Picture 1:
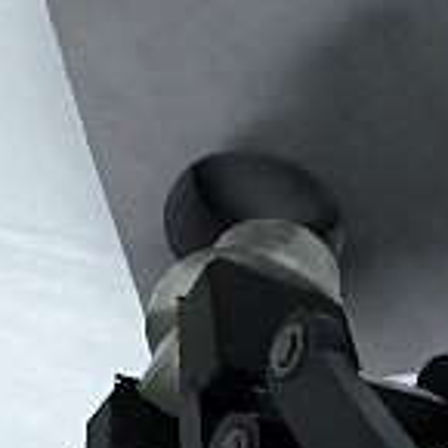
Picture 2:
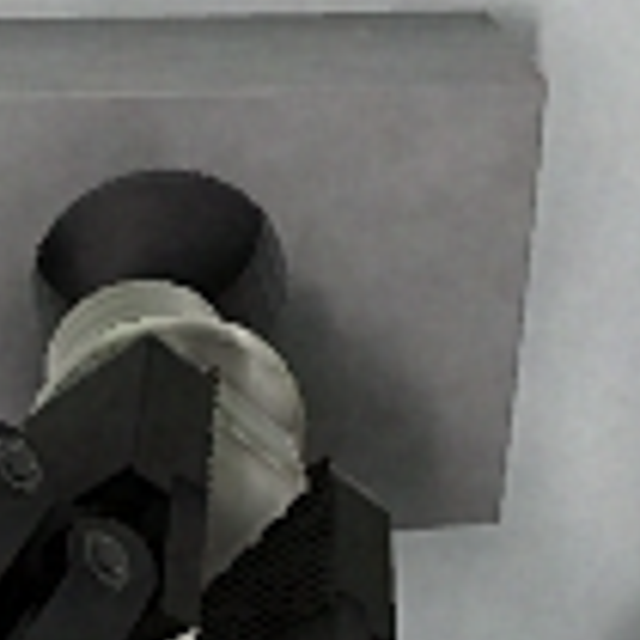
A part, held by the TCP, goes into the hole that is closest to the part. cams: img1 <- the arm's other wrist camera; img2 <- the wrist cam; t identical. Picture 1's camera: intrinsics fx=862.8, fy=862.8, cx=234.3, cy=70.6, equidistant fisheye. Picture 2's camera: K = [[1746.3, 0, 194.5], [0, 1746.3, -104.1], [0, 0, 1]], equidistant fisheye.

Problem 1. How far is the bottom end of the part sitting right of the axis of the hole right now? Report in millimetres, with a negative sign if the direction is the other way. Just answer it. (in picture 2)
-4.0
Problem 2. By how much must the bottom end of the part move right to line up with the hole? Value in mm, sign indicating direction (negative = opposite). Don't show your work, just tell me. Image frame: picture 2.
4.0
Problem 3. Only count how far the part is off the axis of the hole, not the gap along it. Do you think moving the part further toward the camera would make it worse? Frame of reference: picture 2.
No
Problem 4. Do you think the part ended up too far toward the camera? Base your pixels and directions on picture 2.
No
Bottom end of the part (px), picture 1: (274, 274)
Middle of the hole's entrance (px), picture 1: (251, 231)
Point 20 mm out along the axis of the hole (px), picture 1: (220, 309)
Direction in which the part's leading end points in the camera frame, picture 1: [0.24, -0.30, 0.92]
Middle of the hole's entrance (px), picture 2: (160, 287)
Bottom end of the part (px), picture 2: (136, 357)
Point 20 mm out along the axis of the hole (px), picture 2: (181, 378)
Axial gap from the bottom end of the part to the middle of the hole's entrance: 7.5 mm
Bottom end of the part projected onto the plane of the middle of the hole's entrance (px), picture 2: (130, 324)
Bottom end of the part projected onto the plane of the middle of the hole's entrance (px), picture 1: (283, 246)
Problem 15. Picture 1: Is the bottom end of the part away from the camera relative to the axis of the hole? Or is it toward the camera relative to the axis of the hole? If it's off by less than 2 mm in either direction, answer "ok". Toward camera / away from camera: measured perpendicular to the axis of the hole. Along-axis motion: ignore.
ok
